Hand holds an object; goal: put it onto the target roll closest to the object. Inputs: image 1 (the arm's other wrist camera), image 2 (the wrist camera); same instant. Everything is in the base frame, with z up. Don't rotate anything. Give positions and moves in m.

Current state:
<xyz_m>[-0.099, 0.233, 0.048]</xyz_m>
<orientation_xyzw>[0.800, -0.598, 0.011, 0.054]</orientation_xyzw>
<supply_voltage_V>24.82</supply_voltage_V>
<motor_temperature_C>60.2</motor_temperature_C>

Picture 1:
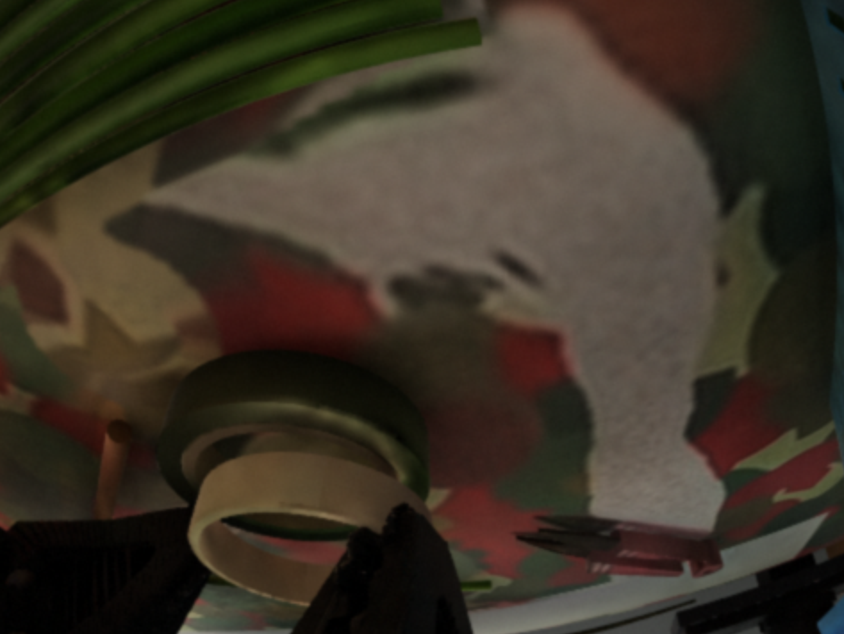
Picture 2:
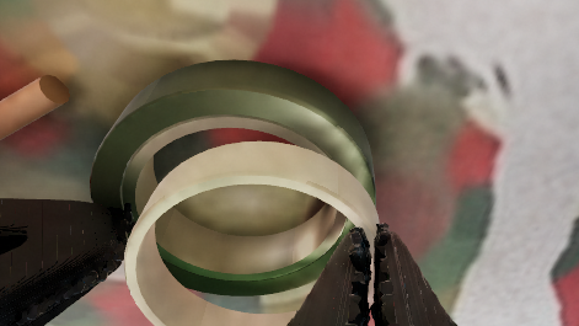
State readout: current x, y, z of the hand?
[-0.099, 0.233, 0.048]
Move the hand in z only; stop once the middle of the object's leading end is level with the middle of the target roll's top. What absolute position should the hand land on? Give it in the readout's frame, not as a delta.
[-0.099, 0.233, 0.039]
